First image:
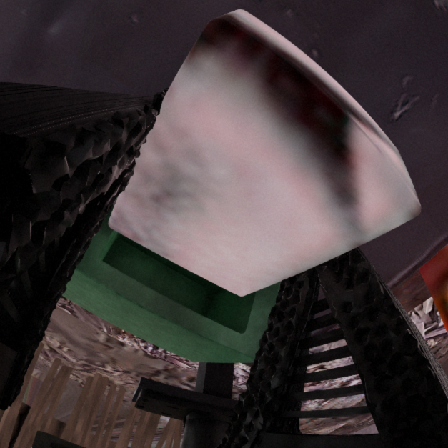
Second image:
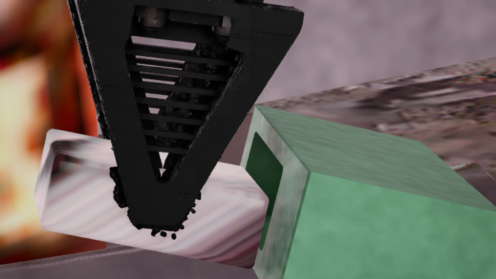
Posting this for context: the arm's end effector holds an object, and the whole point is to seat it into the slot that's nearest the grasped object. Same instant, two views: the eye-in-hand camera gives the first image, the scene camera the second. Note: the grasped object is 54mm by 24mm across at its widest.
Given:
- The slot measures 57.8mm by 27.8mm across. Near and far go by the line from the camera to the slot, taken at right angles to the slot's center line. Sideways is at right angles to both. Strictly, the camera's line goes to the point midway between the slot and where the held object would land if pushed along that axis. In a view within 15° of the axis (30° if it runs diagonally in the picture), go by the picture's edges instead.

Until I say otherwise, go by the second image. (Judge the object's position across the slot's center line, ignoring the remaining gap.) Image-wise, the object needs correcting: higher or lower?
Higher
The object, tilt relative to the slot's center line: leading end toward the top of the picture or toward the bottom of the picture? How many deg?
1 degree up
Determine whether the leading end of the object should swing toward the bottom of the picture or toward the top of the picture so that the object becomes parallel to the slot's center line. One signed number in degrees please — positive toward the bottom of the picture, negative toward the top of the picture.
1
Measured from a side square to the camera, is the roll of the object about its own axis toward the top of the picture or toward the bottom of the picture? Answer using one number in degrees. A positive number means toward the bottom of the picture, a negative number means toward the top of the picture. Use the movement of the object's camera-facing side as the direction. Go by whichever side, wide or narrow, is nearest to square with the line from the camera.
10
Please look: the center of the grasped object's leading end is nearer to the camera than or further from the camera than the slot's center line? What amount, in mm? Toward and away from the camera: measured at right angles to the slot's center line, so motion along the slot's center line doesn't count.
3.1 mm nearer
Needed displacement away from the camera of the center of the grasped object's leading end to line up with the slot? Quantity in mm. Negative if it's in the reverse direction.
3.1
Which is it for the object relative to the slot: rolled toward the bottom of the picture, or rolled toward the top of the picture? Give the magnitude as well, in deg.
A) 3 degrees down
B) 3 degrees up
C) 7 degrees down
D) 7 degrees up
B
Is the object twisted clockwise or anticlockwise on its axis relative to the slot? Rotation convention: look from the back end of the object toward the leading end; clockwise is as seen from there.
Anticlockwise
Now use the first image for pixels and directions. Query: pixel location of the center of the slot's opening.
x=189, y=266
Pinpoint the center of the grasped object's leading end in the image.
x=188, y=238
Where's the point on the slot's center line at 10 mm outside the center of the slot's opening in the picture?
x=202, y=257
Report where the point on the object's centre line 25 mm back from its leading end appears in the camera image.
x=225, y=203
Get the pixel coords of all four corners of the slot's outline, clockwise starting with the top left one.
x=136, y=195, x=260, y=271, x=244, y=335, x=96, y=257
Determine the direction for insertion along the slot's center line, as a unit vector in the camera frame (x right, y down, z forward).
[-0.47, 0.40, 0.79]
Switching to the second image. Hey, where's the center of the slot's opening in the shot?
x=258, y=188
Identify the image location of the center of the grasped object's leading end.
x=249, y=216
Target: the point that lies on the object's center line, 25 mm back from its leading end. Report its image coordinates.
x=174, y=201
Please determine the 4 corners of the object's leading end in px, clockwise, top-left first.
x=245, y=166, x=271, y=197, x=254, y=270, x=229, y=234
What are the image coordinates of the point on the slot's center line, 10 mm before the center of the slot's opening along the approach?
x=229, y=182
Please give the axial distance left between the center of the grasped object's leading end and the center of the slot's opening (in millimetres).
1.6
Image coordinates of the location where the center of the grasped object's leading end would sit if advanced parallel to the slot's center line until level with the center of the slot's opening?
x=254, y=217
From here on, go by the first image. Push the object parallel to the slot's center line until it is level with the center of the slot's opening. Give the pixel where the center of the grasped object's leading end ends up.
x=186, y=240
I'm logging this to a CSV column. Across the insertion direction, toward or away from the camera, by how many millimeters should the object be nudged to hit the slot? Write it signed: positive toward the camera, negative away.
6.0
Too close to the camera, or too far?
Too far.
